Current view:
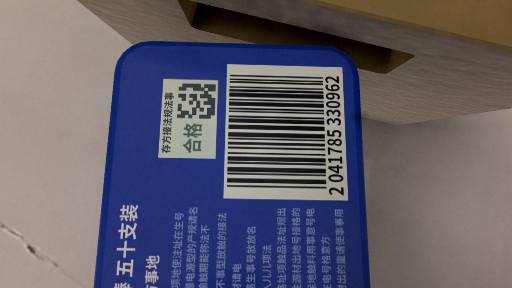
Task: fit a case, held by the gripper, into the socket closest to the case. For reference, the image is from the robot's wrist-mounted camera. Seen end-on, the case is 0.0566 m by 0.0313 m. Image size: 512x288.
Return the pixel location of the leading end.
(238, 68)
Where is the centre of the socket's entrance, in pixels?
(291, 40)
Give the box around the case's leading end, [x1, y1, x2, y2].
[130, 35, 345, 93]
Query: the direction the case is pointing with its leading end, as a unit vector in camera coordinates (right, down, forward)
[0.01, -0.96, 0.29]
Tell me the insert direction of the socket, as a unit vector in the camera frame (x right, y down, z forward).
[0.24, -0.97, 0.00]
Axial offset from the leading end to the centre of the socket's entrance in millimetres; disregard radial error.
10.3 mm
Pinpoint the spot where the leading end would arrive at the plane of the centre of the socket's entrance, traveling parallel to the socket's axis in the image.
(247, 29)
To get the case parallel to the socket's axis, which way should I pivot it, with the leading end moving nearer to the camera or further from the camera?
nearer
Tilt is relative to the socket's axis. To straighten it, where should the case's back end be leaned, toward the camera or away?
It should be leaned away from the camera.
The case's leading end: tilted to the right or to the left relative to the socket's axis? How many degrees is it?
12° left
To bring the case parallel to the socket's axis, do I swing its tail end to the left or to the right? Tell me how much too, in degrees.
12° left
